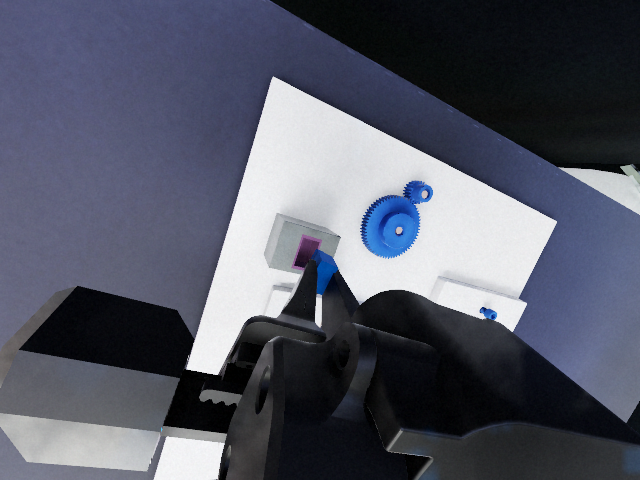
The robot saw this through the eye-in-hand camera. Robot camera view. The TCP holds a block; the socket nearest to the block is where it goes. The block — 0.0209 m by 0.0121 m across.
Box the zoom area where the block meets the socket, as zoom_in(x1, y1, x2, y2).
zoom_in(260, 180, 360, 280)
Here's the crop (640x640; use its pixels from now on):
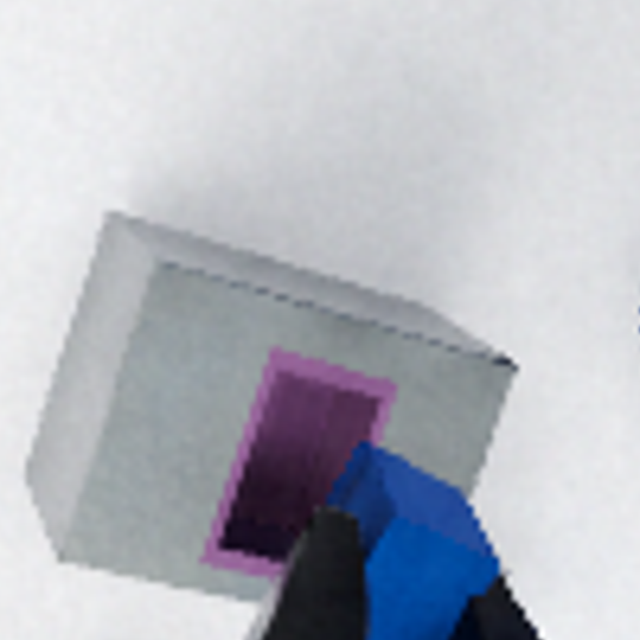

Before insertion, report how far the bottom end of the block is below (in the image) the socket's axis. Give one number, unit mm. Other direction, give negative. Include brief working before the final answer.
Leading end at (355, 515), socket at (300, 472)
Gap along the axis ≈ 20.6 mm
Pushed straight in, it lands at (303, 458)
Its miss has a component of 14.5 px up in the image
Scale that way ≈ 7.82 px/mm
Offset = 14.5 / 7.82 = 1.9 mm
So: -1.9

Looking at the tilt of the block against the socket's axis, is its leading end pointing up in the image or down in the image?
up

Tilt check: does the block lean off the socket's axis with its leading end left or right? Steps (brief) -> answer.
Leading end at (355, 515)
20 mm back along its center line: (384, 601)
If it were straight, that would be at (416, 584)
The difference has a component of 30.5 px left
At about 9.64 px/mm, that's 30.5 / 9.64 = 3.2 mm
Its tail end leans asin(3.2 / 20) = 9° that way, so its leading end points right
So: right

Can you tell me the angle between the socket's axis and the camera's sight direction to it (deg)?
25°

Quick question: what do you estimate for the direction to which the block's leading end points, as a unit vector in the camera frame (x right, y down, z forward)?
[-0.16, -0.35, 0.92]

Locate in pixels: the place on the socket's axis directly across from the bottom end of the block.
(352, 531)
